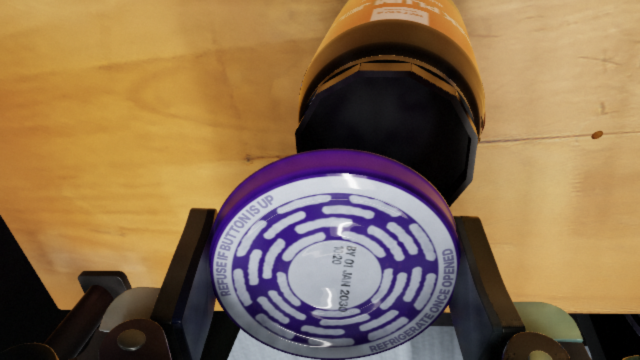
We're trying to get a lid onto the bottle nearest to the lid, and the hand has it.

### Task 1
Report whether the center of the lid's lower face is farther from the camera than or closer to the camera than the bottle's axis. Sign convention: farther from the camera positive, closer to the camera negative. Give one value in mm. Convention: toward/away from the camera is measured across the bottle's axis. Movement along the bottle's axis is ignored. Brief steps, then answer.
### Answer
Leading end at (334, 255), bottle at (383, 156)
Gap along the axis ≈ 39.1 mm
Pushed straight on, it lands at (351, 180)
Its miss has a component of 29.1 px farther from the camera
Scale that way ≈ 2.57 px/mm
Offset = 29.1 / 2.57 = 11.3 mm
So: 11.3

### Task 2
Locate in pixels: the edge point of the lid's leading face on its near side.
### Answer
(351, 147)

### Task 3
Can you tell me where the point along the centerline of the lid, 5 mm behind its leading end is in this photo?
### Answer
(334, 267)

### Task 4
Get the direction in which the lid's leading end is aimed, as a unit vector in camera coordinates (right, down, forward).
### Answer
[0.00, -0.53, 0.85]

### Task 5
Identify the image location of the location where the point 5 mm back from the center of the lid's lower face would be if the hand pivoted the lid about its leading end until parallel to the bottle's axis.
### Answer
(331, 267)
